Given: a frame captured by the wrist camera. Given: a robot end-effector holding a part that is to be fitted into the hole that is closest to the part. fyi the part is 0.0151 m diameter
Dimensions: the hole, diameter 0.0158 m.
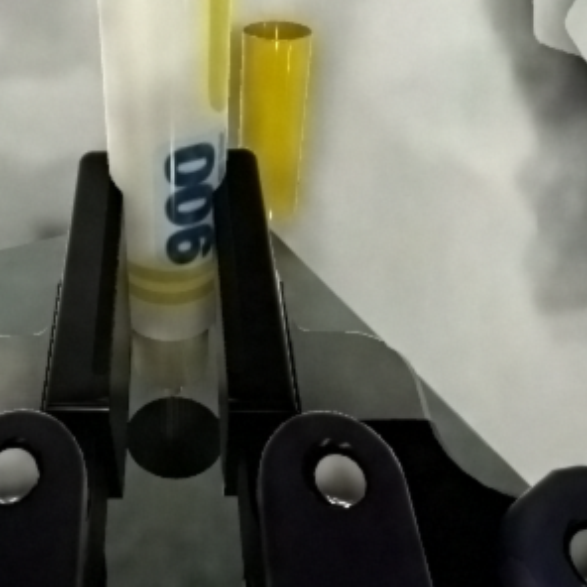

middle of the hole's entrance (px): (174, 435)
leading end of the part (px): (171, 392)
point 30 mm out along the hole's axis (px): (171, 283)
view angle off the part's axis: 39°
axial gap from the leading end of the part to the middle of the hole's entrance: 7 mm
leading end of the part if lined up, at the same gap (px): (174, 403)
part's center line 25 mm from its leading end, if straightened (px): (168, 262)
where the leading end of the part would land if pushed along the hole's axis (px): (172, 423)

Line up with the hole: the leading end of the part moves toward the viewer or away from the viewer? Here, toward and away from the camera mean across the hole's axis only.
toward

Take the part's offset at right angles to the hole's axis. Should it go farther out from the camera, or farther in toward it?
Farther in toward the camera, 2 mm.

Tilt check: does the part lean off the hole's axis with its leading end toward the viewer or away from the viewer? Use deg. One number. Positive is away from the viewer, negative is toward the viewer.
5

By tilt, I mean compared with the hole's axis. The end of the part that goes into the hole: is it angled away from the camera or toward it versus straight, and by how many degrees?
Away from the camera, 5°
